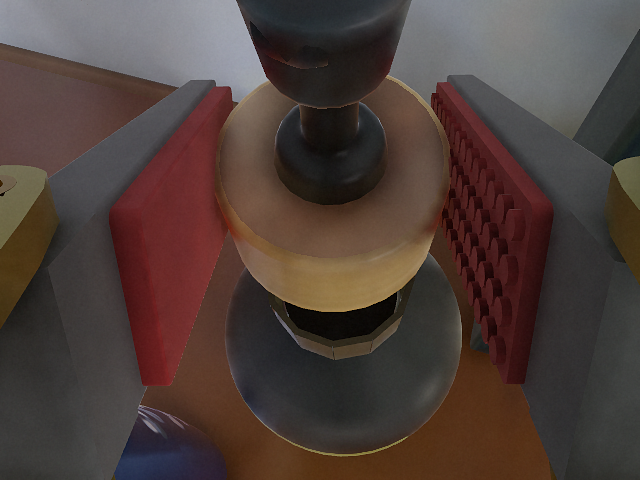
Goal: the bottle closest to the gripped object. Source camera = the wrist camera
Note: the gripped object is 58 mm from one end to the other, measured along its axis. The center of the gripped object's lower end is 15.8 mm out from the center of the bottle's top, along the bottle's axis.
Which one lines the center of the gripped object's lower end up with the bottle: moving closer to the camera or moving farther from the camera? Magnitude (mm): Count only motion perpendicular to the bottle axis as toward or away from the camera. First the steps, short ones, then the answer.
Leading end at [333, 218], bottle at [338, 271]
Gap along the axis ≈ 15.8 mm
Pushed straight on, it lands at [335, 245]
Its miss has a component of 26.4 px farther from the camera
Scale that way ≈ 4.51 px/mm
Offset = 26.4 / 4.51 = 5.9 mm
Answer: 5.9 mm closer
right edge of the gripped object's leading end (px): [432, 212]
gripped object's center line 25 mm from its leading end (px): [330, 143]
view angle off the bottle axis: 16°
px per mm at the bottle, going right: 4.8
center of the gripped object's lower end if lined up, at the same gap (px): [337, 248]
